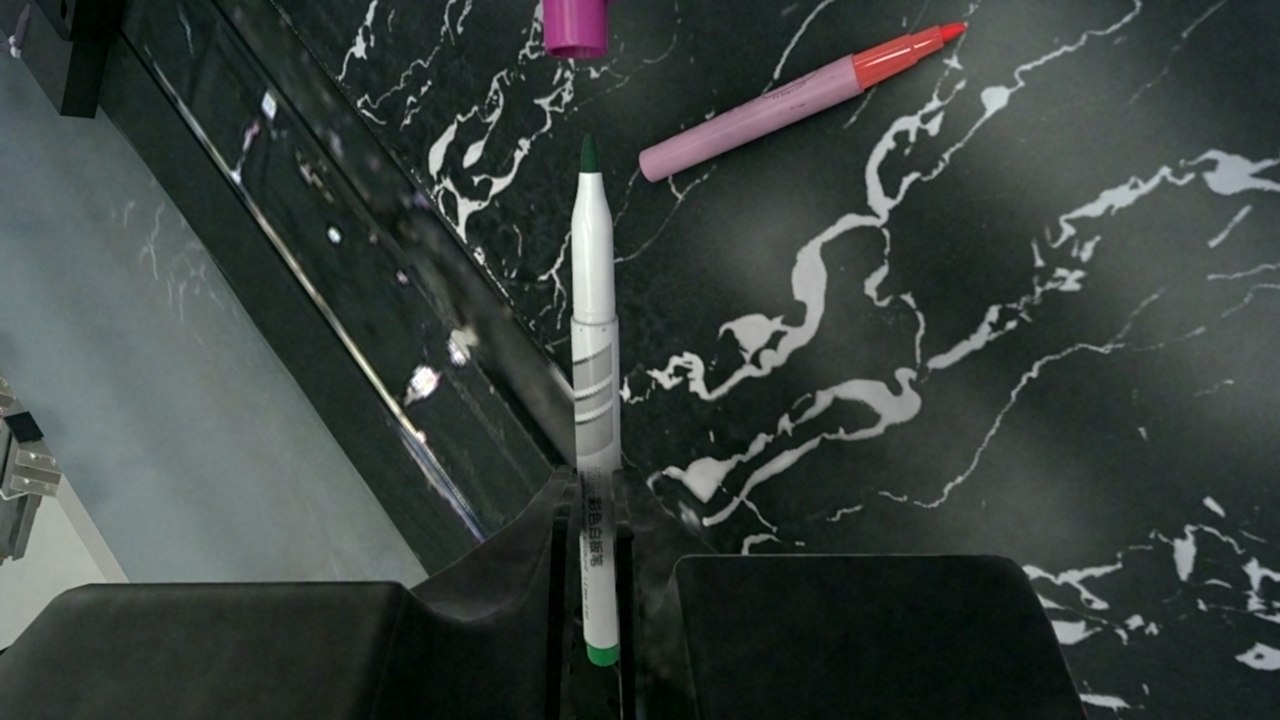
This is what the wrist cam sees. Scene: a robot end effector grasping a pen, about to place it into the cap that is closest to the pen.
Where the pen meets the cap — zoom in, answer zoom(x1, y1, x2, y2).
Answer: zoom(450, 0, 790, 340)
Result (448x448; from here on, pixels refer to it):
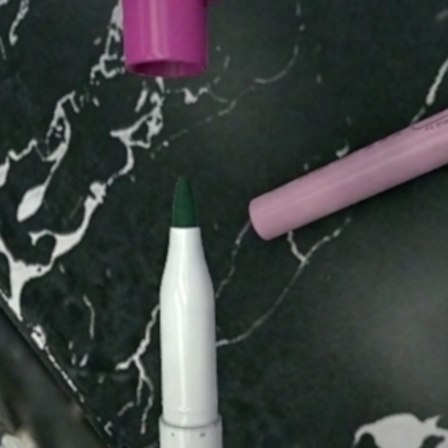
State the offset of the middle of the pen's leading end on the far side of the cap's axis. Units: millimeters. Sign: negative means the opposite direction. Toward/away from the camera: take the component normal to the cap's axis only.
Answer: +4.0
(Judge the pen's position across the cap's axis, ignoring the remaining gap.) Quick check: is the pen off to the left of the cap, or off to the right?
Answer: It's off to the right.
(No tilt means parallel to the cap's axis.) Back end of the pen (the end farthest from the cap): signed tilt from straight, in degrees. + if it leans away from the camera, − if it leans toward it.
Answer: 9°
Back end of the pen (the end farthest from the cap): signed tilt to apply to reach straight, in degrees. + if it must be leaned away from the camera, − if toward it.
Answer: -9°
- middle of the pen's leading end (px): [183, 176]
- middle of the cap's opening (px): [167, 68]
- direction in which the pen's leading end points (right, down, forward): [0.00, -0.91, -0.42]
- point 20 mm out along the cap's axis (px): [172, 228]
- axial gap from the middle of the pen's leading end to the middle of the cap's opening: 12.9 mm
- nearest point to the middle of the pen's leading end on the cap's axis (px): [170, 173]
